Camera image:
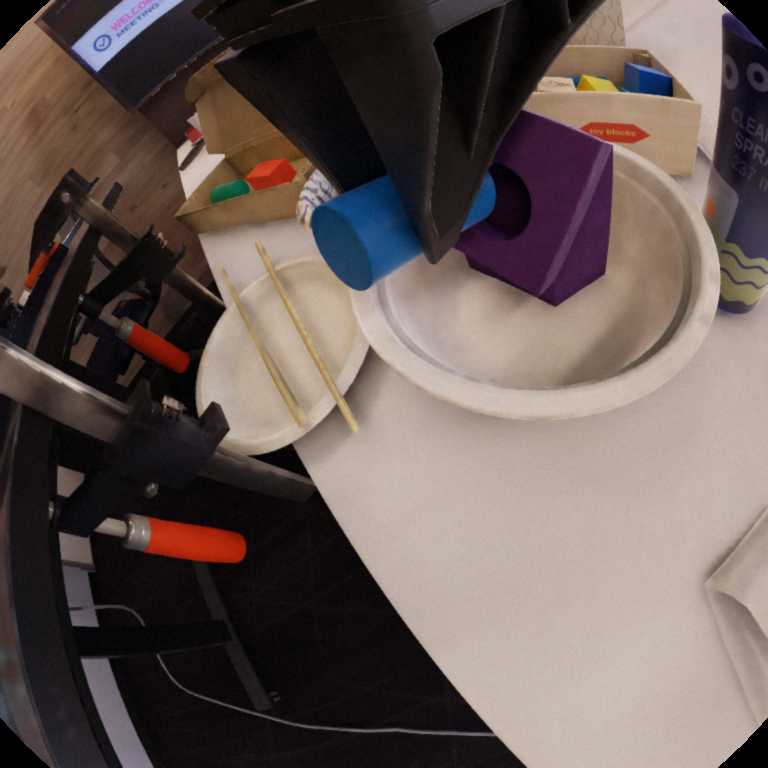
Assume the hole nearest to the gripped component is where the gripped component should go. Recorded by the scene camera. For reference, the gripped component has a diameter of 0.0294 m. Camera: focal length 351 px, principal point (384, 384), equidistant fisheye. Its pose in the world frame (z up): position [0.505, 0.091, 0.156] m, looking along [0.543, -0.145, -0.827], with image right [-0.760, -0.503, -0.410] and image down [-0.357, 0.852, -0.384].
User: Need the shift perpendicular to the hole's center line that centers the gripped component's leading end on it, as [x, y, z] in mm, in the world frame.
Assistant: [-9.6, 3.5, -5.0]
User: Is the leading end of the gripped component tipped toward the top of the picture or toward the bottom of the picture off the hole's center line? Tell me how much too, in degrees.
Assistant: up, 7°
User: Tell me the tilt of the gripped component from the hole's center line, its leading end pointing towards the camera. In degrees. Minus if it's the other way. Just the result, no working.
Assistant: 10
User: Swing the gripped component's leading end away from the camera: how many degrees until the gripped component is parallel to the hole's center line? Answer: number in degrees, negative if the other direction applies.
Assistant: 10
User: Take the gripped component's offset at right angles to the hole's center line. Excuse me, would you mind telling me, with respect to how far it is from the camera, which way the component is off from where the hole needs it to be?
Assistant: Too far from the camera
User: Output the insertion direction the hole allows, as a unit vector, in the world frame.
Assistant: [-0.05, -0.86, -0.50]
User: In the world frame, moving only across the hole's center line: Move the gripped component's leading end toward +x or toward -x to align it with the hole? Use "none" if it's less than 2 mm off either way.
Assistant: -x
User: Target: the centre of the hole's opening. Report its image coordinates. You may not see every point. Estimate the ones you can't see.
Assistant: (492, 202)
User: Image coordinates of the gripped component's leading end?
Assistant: (464, 186)
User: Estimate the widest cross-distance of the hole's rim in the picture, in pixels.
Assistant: 82 px
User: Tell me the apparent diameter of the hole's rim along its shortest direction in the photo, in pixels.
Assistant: 70 px
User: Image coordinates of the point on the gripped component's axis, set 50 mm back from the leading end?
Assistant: (362, 236)
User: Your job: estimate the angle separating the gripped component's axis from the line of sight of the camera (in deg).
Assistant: 43°
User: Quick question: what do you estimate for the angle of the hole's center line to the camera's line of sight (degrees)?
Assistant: 29°
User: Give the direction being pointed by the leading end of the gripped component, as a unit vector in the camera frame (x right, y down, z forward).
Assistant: [0.74, -0.60, 0.31]
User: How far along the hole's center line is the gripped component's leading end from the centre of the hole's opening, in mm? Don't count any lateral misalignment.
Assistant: 5 mm
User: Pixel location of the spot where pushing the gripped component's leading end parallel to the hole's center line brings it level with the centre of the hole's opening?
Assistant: (470, 185)
